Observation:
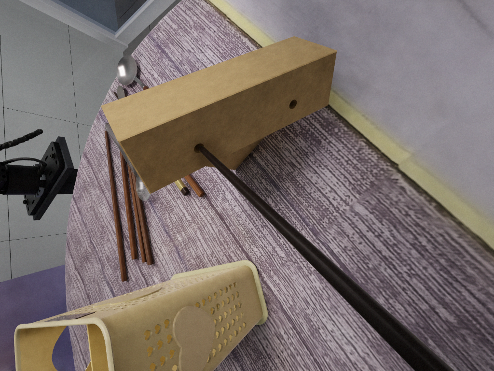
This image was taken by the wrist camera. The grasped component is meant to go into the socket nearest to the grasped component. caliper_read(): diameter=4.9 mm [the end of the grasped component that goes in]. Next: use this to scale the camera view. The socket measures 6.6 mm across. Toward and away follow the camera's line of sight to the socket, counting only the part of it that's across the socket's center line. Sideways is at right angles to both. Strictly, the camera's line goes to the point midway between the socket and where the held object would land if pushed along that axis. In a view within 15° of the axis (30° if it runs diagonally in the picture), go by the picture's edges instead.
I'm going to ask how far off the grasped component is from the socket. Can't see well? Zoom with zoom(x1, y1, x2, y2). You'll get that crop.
zoom(160, 110, 260, 210)
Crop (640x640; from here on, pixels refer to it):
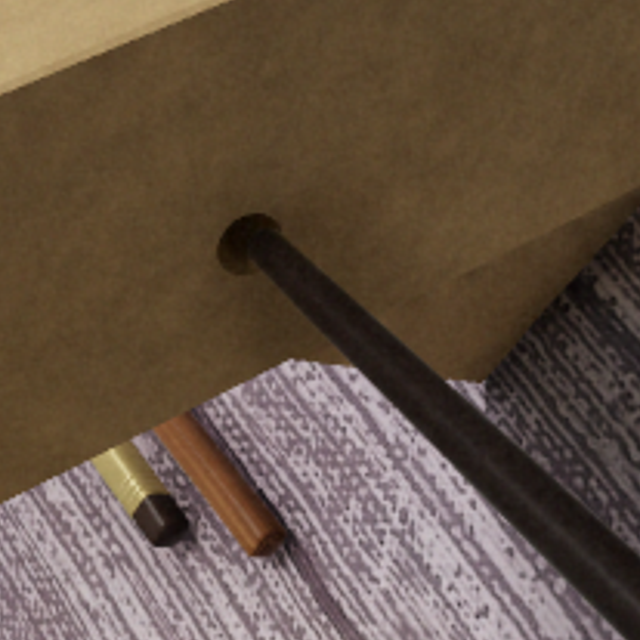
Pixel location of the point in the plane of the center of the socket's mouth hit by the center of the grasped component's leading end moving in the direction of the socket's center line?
[254, 235]
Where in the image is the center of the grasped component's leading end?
[260, 242]
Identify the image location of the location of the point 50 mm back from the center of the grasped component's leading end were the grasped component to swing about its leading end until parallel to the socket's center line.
[557, 580]
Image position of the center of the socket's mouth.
[250, 245]
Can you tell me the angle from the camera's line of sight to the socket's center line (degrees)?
40 deg
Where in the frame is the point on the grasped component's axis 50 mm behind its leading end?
[592, 559]
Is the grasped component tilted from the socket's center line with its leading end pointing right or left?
Left
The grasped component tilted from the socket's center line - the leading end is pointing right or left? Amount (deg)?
Left, 3 deg
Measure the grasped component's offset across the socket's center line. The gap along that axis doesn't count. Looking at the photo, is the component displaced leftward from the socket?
No
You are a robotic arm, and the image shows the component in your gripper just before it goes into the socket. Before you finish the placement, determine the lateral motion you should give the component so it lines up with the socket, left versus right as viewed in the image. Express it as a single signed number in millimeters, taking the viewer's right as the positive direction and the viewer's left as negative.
-0.9 mm
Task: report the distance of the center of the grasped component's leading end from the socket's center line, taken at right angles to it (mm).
1.0 mm
